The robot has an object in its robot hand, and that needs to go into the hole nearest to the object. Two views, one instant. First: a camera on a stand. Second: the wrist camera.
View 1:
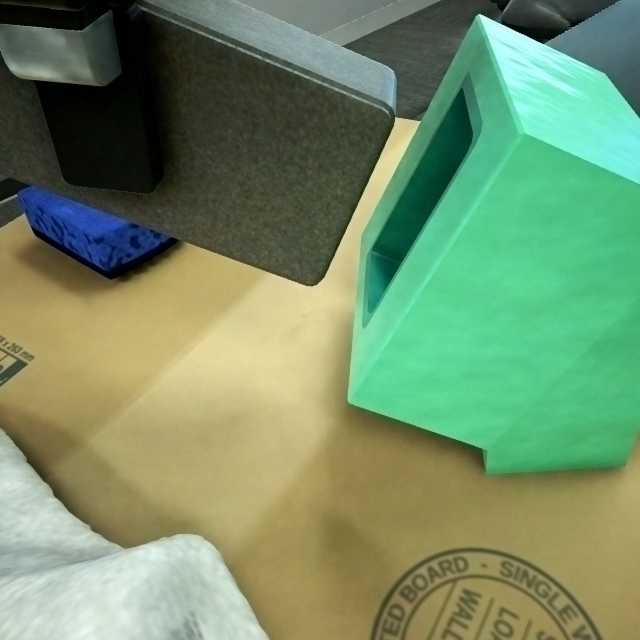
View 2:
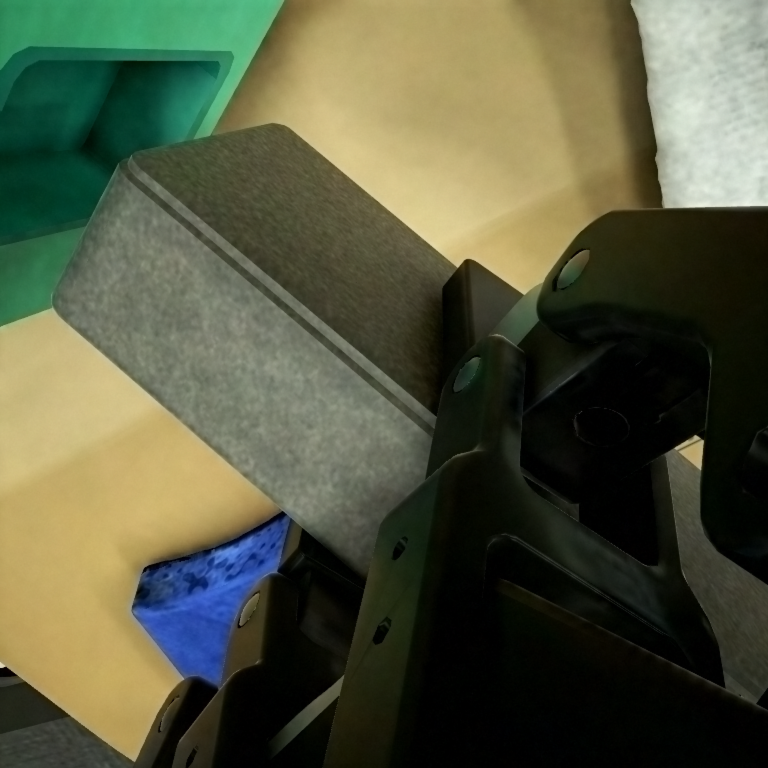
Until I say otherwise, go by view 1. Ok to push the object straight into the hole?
Yes. It's lined up and straight, so guide it straight in.
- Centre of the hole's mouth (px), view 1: [412, 206]
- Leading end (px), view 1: [359, 185]
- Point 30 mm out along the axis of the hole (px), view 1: [303, 162]
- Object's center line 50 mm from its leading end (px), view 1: [165, 110]
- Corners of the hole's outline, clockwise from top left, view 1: [461, 84], [475, 141], [366, 321], [370, 250]
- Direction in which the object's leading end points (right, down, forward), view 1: [0.93, 0.33, 0.14]
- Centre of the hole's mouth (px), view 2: [100, 146]
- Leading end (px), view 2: [169, 201]
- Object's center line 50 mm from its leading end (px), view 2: [402, 394]
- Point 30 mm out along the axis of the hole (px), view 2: [237, 259]
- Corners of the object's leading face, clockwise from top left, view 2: [119, 145], [275, 117], [202, 239], [38, 304]
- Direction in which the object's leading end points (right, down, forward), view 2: [-0.77, -0.64, 0.03]
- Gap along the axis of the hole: 15 mm
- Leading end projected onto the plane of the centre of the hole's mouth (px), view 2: [101, 145]
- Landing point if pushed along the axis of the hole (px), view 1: [412, 207]
